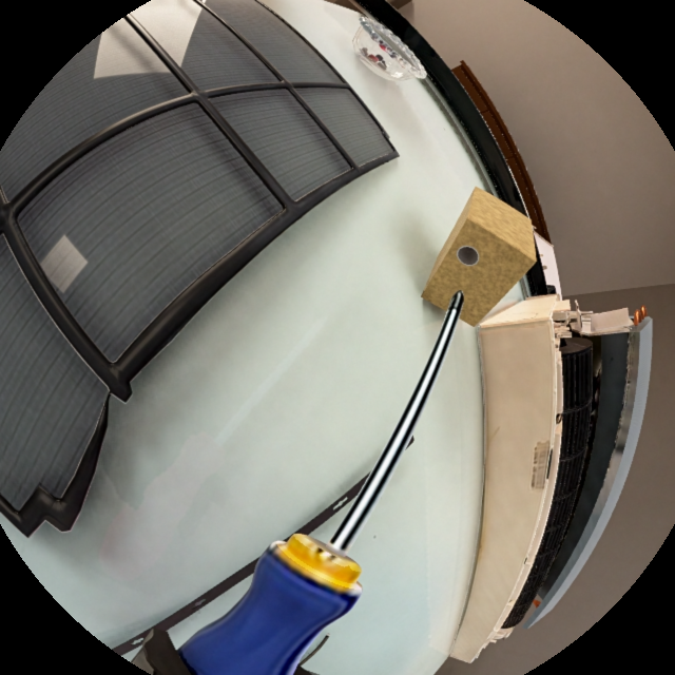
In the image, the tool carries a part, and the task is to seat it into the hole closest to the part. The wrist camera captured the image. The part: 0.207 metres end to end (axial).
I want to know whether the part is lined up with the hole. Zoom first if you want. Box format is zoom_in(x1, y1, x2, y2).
zoom_in(410, 200, 550, 340)
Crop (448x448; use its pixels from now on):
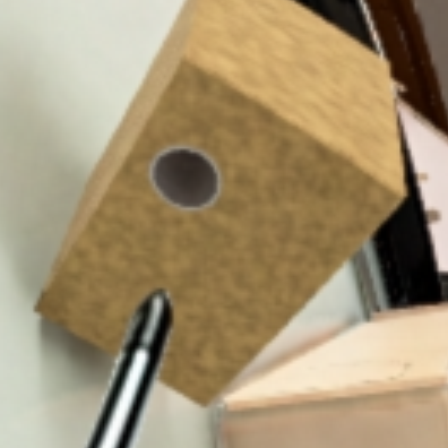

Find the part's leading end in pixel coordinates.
(161, 292)

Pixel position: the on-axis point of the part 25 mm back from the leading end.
(113, 427)

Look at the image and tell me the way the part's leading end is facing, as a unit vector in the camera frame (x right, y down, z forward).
[0.51, -0.68, 0.53]

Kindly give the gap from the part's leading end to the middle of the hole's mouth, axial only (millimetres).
33.7 mm

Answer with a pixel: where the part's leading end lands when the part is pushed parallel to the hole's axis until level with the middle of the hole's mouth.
(197, 151)

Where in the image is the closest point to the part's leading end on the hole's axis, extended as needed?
(147, 321)

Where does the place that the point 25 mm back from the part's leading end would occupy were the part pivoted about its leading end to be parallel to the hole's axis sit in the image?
(115, 445)

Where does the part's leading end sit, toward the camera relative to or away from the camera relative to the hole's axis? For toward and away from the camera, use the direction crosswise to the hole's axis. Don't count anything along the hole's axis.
toward

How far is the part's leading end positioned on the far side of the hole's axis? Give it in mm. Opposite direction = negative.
-5.5

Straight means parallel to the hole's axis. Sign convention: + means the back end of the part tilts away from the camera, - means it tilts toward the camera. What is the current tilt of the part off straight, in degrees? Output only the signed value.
-5.9

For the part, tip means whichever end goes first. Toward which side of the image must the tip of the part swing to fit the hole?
Left

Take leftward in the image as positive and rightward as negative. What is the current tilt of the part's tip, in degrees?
-1.9°
